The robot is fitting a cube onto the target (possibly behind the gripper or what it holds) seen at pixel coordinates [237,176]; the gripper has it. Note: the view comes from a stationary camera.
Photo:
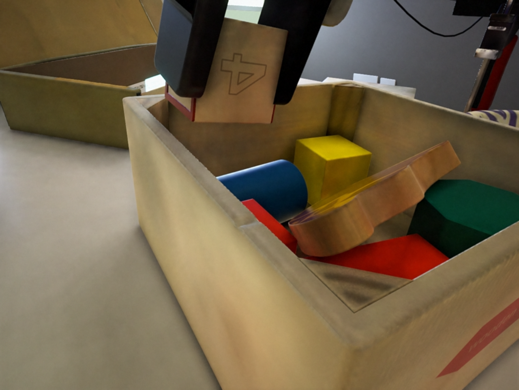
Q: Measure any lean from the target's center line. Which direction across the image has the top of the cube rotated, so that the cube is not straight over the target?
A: Right
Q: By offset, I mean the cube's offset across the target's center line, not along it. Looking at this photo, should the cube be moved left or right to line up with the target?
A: It should be moved right.
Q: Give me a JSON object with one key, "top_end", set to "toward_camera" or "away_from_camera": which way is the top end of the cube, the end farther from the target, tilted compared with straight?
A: {"top_end": "away_from_camera"}
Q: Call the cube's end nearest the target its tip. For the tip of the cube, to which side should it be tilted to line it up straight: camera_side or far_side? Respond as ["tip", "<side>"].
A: ["tip", "far_side"]
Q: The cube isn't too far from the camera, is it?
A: No, it isn't.
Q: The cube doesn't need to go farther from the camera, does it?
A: Yes, it does.
